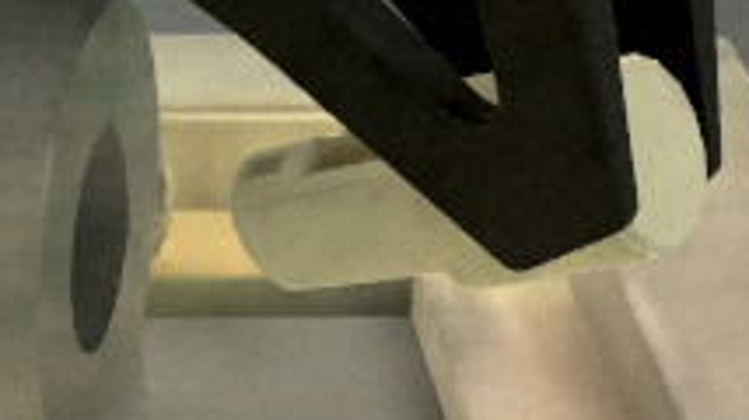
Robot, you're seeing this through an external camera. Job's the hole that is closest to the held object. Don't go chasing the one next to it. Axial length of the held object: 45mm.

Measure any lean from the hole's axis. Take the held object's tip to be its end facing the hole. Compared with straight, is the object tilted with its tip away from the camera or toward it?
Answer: It's tilted with its tip away from the camera.
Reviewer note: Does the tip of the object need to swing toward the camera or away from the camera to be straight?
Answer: The tip needs to swing 24.7° toward the camera.
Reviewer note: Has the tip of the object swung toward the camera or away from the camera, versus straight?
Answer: The tip has swung 24.7° away from the camera.
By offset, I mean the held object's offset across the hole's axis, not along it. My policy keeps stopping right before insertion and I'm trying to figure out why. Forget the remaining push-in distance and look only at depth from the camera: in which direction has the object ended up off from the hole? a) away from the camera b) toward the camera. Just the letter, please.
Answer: a
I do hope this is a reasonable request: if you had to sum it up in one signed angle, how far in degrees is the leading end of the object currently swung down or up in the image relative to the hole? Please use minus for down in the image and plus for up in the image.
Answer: -13.1°
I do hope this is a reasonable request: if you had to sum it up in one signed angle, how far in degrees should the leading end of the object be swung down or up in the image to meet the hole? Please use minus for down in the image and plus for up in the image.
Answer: +13.1°
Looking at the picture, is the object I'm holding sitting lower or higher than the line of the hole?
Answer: higher
